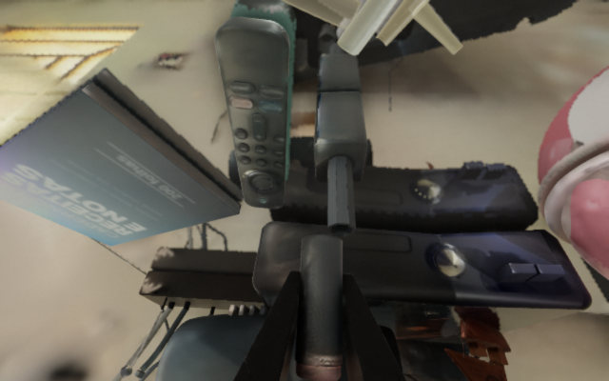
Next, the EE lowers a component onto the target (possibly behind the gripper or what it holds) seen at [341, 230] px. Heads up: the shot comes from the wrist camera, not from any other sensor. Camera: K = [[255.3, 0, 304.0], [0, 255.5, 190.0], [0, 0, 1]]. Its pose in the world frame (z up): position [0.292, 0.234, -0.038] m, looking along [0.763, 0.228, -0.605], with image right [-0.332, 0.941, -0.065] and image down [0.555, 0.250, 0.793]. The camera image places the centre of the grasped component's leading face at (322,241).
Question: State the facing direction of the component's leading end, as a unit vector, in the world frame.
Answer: [-0.15, -0.06, -0.99]
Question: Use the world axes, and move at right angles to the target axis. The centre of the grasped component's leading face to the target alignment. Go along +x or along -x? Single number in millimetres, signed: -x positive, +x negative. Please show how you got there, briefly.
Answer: Move right ≈ 8.3 mm, along [-0.41, 0.91, 0.00]
Move to the far side ≈ 1.8 mm, along [0.91, 0.41, 0.00]
x: 8.3 × -0.41 + 1.8 × 0.91 = -1.8 mm
Answer: 1.8
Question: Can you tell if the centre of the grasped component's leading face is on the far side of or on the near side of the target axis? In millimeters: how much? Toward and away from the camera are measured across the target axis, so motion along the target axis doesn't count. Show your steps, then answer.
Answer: Leading end at (322,241), target at (341,230)
Gap along the axis ≈ 6.4 mm
Pushed straight on, it lands at (322,227)
Its miss has a component of 2.1 px to the near side
Scale that way ≈ 1.11 px/mm
Offset = 2.1 / 1.11 = 1.9 mm
Answer: 1.9 mm to the near side
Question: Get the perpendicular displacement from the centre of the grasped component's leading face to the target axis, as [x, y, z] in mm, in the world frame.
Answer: [-1.7, 8.3, 0.0]
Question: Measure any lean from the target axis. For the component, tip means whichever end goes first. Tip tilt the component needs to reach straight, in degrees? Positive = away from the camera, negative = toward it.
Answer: +9°
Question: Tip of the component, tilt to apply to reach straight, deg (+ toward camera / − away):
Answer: -9°
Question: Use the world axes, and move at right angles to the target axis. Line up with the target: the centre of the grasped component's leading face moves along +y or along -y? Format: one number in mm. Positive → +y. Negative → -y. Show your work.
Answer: Move right ≈ 8.3 mm, along [-0.41, 0.91, 0.00]
Move to the far side ≈ 1.8 mm, along [0.91, 0.41, 0.00]
y: 8.3 × 0.91 + 1.8 × 0.41 = 8.3 mm
Answer: 8.3
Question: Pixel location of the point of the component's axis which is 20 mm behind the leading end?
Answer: (320,291)
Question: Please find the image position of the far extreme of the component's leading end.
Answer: (322,246)
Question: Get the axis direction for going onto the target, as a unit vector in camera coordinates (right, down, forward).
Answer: [0.06, -0.79, 0.61]
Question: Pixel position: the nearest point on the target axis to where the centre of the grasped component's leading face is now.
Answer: (341,243)
